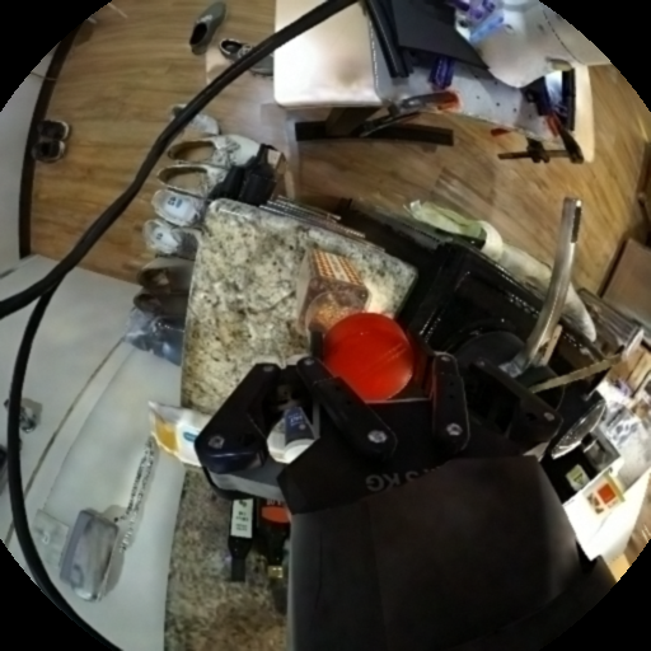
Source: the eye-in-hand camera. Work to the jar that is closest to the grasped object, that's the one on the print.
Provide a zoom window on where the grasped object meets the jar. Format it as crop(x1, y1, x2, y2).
crop(270, 280, 440, 450)
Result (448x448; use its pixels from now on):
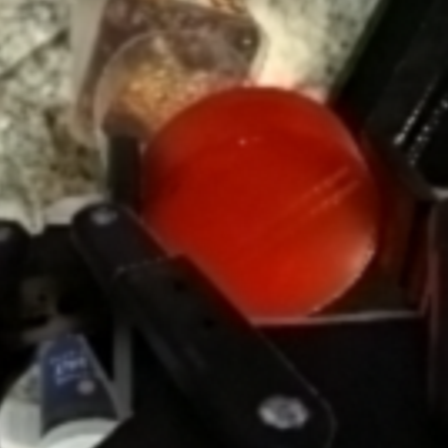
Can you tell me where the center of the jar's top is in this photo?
x=185, y=140
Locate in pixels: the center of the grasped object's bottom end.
x=247, y=190
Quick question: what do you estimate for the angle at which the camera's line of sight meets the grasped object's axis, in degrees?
34°
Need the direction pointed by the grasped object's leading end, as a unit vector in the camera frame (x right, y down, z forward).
[-0.04, -0.45, 0.89]
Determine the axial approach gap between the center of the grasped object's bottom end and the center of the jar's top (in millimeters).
36.9 mm
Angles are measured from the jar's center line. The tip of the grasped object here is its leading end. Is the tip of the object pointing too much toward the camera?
No
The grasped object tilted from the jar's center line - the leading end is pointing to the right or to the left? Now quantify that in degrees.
right, 3°
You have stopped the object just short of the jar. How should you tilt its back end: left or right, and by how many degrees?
Right, 3°
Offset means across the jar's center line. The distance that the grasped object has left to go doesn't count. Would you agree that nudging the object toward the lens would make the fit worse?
Yes
